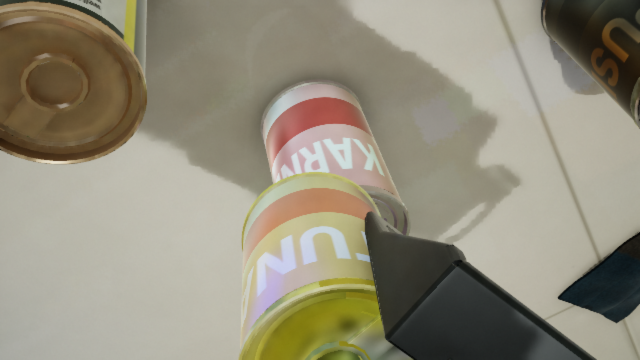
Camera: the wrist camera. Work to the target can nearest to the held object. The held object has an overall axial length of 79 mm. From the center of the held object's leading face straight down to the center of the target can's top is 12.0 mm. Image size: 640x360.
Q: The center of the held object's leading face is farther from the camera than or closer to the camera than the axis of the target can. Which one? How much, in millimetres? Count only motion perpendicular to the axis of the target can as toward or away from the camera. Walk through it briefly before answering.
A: Leading end at [313, 237], target can at [349, 238]
Gap along the axis ≈ 12.0 mm
Pushed straight on, it lands at [307, 215]
Its miss has a component of 34.3 px closer to the camera
Scale that way ≈ 1.65 px/mm
Offset = 34.3 / 1.65 = 20.8 mm
So: closer, 20.8 mm
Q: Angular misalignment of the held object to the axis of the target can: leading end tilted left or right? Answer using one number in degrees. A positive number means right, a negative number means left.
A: 1
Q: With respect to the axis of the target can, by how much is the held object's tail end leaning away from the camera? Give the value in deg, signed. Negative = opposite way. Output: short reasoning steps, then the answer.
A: If it were straight, the held object would be seen about 49° from end-on
It's seen about 28° from end-on
Its tail end leans 49 - 28 = 21° closer to the camera, so its leading end points farther from the camera
So: -21
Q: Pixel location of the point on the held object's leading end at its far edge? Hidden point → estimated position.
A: [330, 295]
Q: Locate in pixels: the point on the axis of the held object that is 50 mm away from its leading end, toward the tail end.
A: [328, 313]
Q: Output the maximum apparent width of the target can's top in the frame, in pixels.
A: 129 px
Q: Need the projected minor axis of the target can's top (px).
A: 83 px
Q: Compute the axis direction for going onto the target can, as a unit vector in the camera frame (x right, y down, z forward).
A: [-0.20, -0.66, 0.72]
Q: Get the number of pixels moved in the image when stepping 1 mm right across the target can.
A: 2.4
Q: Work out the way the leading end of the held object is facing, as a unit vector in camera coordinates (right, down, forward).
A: [-0.10, -0.37, 0.92]
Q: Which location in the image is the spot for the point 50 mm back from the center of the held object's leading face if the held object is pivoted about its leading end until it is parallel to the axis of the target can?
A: [343, 352]
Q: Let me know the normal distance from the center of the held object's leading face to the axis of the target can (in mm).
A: 24.9 mm
